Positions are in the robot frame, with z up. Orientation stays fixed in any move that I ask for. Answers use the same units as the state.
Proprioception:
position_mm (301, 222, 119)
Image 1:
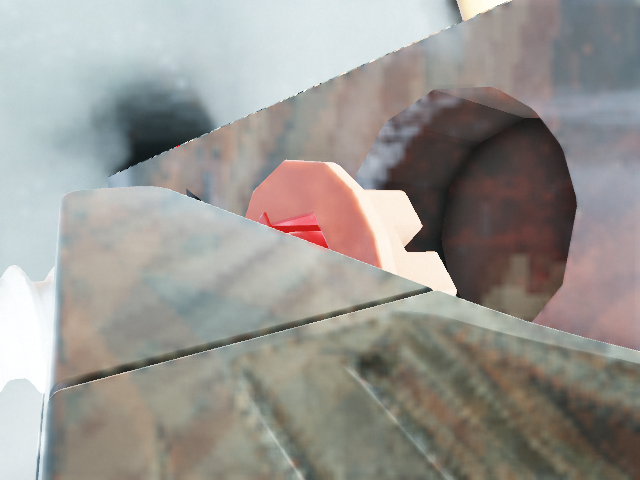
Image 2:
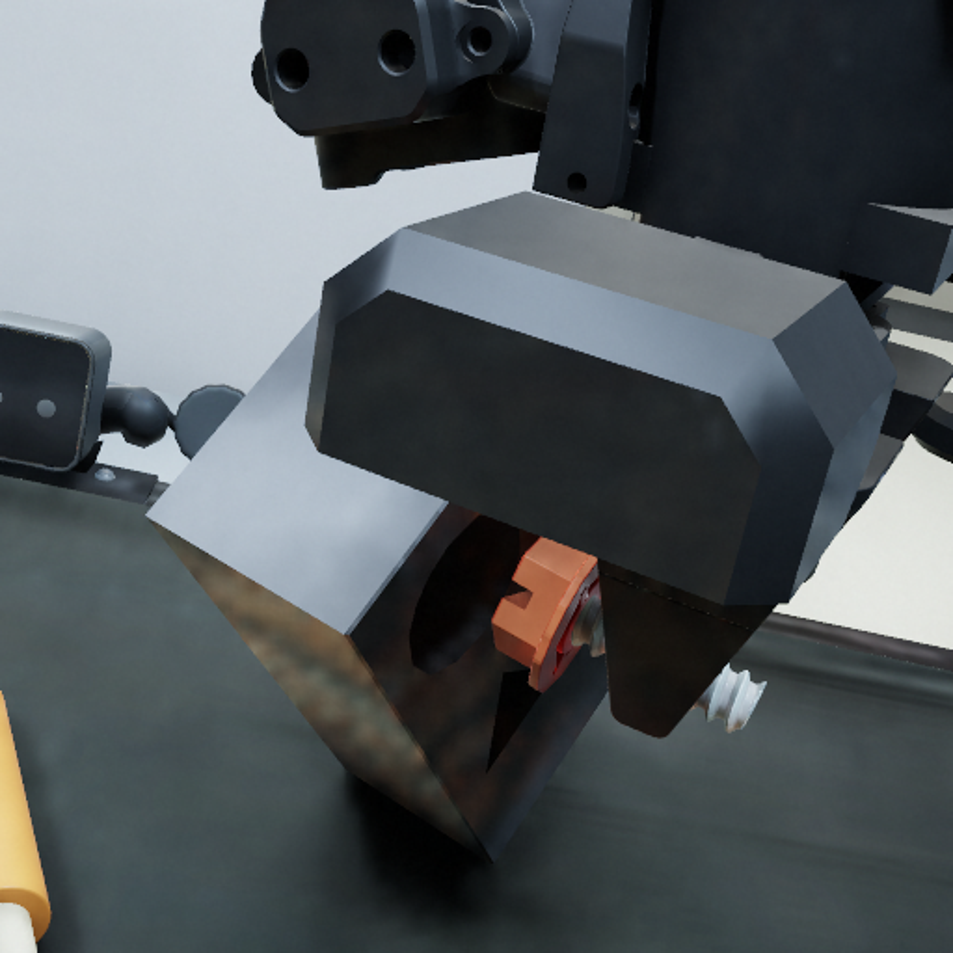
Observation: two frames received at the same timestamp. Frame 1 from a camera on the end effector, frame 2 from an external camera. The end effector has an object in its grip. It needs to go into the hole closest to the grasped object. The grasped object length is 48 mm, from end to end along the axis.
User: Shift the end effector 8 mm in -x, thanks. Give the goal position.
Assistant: (293, 222, 119)
